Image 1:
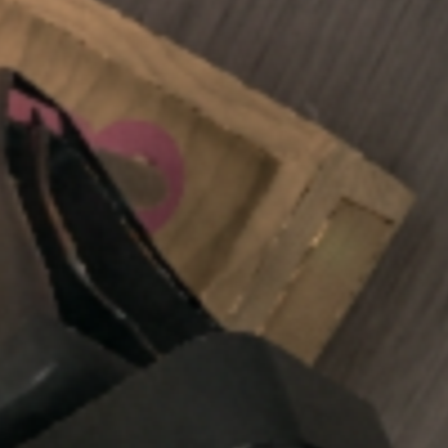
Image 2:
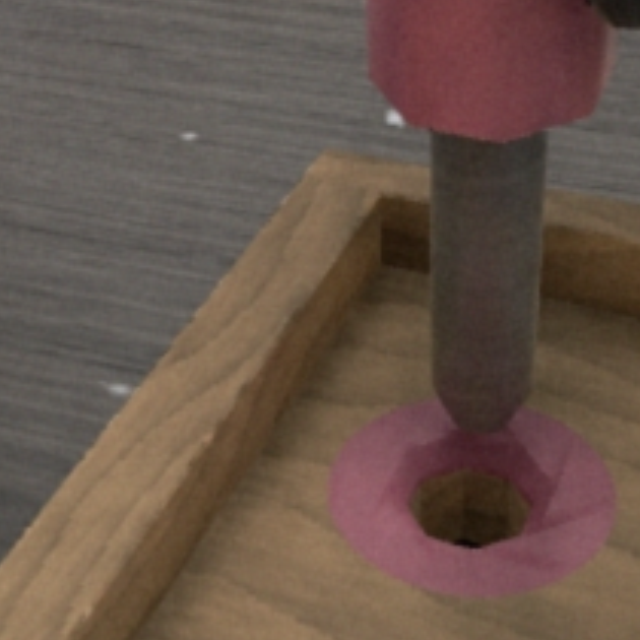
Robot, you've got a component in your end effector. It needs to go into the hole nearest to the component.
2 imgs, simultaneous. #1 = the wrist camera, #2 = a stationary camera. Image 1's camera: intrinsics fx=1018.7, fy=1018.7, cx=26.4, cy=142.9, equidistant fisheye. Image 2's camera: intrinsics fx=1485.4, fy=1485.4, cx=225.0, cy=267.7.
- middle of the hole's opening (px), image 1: [128, 179]
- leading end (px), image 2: [480, 413]
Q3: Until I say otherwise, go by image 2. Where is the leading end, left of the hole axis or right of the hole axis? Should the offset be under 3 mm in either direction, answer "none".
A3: none
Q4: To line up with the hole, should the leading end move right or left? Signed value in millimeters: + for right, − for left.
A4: -0.6
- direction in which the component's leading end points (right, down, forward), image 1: [0.58, 0.19, 0.79]
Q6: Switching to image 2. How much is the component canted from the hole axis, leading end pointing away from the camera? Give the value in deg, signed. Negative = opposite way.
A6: 5
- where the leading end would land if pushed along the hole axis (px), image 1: [161, 192]
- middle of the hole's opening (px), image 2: [470, 489]
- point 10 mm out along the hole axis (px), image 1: [102, 171]
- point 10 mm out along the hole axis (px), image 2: [473, 389]
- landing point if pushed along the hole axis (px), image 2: [480, 430]
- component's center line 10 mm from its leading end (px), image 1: [128, 182]
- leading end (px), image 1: [156, 191]
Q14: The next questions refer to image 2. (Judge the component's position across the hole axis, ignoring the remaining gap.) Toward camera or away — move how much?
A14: 6.9 mm toward the camera.
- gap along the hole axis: 1.8 mm
